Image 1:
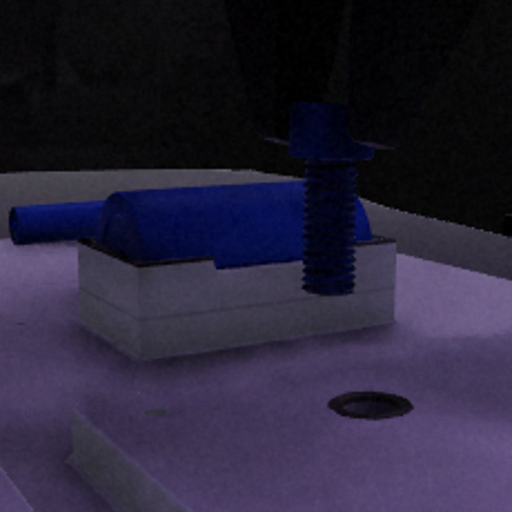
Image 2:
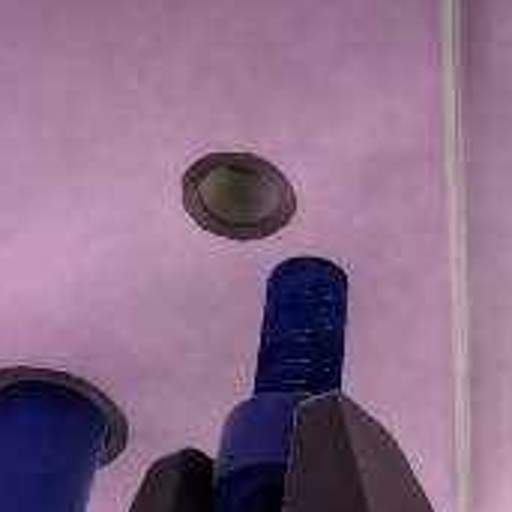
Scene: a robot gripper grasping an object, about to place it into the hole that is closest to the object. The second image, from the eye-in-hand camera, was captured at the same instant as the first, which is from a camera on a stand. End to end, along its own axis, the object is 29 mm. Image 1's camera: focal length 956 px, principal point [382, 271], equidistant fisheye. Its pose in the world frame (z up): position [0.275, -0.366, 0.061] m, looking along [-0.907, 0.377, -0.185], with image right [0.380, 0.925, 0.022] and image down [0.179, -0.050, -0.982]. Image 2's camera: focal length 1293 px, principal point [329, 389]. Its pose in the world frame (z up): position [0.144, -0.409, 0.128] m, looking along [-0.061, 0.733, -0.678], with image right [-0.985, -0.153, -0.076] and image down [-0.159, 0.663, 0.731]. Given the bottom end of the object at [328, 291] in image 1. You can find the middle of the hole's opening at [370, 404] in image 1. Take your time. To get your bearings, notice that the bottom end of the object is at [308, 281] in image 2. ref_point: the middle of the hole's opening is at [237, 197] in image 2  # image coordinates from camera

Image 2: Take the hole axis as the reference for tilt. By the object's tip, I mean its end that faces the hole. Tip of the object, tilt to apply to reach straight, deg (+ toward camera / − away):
-2°
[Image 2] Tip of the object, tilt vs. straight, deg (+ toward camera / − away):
2°
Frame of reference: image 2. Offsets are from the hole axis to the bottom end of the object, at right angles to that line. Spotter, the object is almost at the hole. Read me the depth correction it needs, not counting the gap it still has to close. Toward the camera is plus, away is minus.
-3.8 mm
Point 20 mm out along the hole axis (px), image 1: [373, 273]
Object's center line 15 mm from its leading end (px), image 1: [331, 193]
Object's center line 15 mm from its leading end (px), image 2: [295, 392]
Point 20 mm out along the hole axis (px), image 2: [213, 322]
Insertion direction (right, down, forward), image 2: [0.08, -0.73, 0.68]
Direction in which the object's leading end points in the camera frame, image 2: [0.07, -0.75, 0.66]
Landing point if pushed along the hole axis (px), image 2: [321, 185]
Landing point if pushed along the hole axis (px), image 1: [327, 390]
